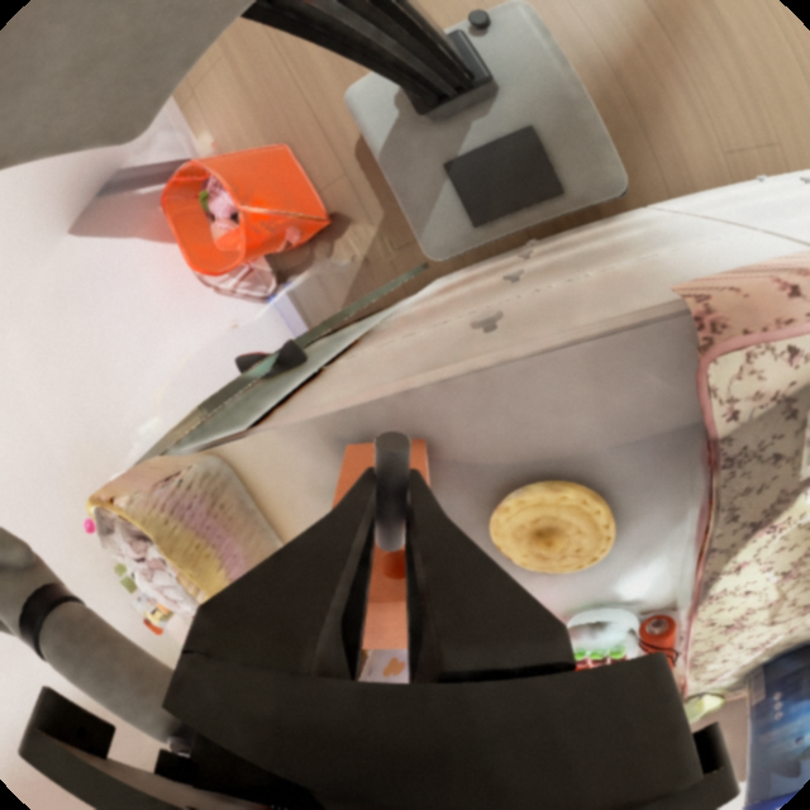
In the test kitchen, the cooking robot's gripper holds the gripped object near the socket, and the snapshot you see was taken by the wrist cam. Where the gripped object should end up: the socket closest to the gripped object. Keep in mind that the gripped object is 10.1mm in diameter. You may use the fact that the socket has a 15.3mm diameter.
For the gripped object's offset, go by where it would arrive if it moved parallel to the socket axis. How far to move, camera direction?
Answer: 8.4 mm away from the camera.

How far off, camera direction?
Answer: 8.4 mm too close to the camera.

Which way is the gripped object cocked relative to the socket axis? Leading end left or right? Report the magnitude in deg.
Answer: Left, 9°

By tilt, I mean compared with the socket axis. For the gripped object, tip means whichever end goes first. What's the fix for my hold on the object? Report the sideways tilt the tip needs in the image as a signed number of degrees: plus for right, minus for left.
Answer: 9°

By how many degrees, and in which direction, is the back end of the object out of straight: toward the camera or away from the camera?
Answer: 3°, toward the camera

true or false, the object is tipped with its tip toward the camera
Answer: false
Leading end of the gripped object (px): (390, 542)
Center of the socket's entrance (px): (398, 564)
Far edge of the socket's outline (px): (395, 550)
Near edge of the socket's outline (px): (402, 578)
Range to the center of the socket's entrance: 15.9 cm
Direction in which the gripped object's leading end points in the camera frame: [-0.04, 0.86, 0.52]
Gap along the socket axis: 24.5 mm
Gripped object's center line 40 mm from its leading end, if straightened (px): (370, 452)
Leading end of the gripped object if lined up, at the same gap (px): (390, 525)
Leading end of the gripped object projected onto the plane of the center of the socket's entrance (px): (399, 580)
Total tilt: 9°
